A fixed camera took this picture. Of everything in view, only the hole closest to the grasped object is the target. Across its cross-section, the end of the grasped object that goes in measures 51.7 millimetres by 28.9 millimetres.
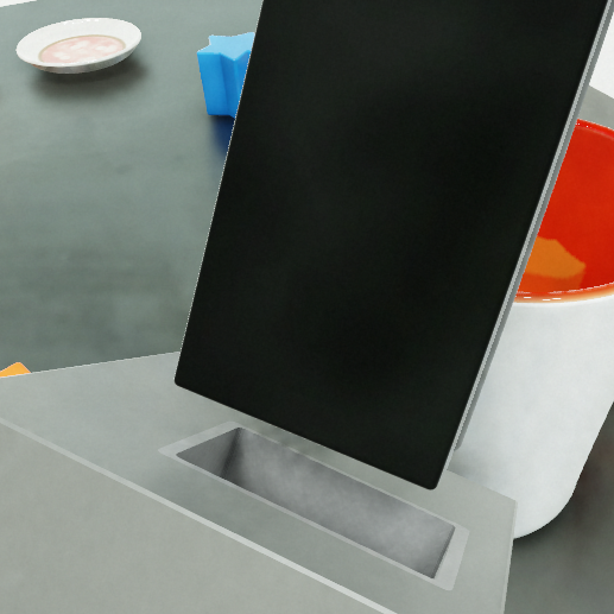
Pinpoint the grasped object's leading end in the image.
(323, 420)
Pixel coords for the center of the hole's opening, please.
(324, 493)
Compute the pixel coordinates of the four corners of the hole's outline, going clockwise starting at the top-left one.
(172, 454), (239, 426), (457, 526), (436, 581)
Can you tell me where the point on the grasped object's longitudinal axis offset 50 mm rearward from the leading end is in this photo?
(401, 160)
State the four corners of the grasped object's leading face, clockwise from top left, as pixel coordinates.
(168, 387), (240, 363), (461, 449), (433, 495)
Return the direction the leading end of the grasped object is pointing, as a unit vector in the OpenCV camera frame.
[-0.29, 0.92, 0.26]
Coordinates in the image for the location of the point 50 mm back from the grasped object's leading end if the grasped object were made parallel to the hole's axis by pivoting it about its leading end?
(418, 167)
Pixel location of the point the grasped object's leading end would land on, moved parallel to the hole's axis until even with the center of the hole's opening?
(299, 483)
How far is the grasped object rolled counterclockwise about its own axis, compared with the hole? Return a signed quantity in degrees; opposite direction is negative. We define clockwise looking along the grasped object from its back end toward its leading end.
-1
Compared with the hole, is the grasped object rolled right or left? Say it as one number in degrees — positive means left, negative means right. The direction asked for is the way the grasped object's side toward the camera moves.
1
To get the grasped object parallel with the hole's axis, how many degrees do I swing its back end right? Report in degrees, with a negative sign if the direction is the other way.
4
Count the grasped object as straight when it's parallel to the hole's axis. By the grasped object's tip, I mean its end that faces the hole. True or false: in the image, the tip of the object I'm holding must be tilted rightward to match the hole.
False
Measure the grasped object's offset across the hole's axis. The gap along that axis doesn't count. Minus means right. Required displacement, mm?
-5 mm
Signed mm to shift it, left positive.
-5 mm
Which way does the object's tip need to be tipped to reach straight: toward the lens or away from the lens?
Toward the lens, by 4°.
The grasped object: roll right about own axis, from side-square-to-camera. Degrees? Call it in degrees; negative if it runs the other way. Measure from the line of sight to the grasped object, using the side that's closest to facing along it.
-15
